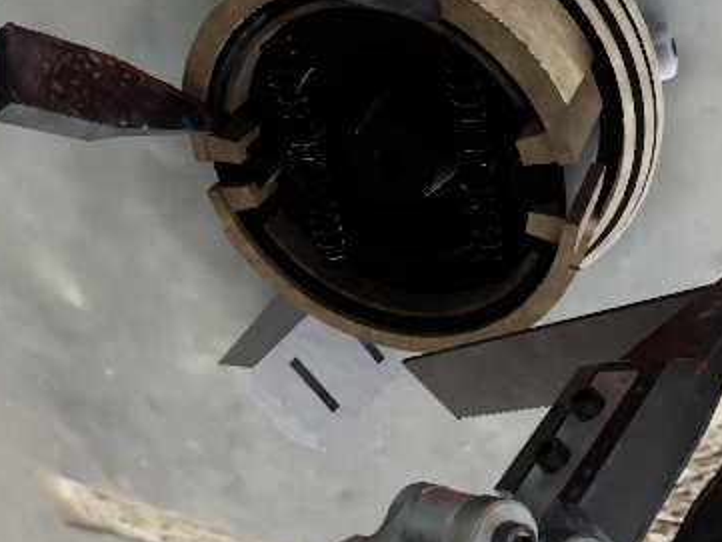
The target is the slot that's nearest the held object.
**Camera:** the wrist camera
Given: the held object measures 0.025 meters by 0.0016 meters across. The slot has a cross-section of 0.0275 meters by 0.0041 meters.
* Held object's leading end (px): (430, 389)
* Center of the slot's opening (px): (314, 385)
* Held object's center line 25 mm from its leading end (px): (486, 379)
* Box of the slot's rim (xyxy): [288, 356, 340, 413]
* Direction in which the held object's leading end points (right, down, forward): [-0.63, 0.21, 0.75]
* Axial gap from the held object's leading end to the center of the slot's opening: 101.2 mm
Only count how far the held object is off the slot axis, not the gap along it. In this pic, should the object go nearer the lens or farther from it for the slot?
Farther
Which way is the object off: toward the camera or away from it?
Toward the camera, 8.2 mm.
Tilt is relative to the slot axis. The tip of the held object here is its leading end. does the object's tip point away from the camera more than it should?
no
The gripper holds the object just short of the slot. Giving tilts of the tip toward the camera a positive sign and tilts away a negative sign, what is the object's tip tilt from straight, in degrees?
+4°
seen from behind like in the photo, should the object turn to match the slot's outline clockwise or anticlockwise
clockwise
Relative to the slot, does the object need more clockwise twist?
Yes.
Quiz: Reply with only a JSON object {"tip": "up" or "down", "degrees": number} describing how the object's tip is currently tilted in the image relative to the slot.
{"tip": "down", "degrees": 10}
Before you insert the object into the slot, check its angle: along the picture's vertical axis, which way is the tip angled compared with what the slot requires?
Down
